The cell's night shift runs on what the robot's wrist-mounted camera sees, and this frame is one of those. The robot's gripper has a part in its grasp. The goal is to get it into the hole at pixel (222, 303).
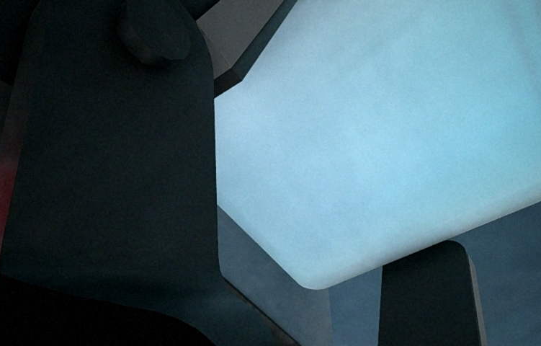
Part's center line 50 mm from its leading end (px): (410, 121)
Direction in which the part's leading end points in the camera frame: [-0.80, 0.48, 0.37]
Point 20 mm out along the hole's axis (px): (279, 277)
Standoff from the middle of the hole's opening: 17 mm
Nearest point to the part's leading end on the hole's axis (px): (270, 281)
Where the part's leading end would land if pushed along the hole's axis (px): (191, 244)
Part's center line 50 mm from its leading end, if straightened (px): (410, 122)
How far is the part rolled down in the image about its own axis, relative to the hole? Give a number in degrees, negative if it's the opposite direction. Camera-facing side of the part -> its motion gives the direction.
1
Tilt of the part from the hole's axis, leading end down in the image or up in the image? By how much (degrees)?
0°
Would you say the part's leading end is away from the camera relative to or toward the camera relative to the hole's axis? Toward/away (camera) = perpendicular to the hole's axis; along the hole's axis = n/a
Toward
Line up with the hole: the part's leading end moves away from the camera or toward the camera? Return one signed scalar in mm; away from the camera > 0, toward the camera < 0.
2
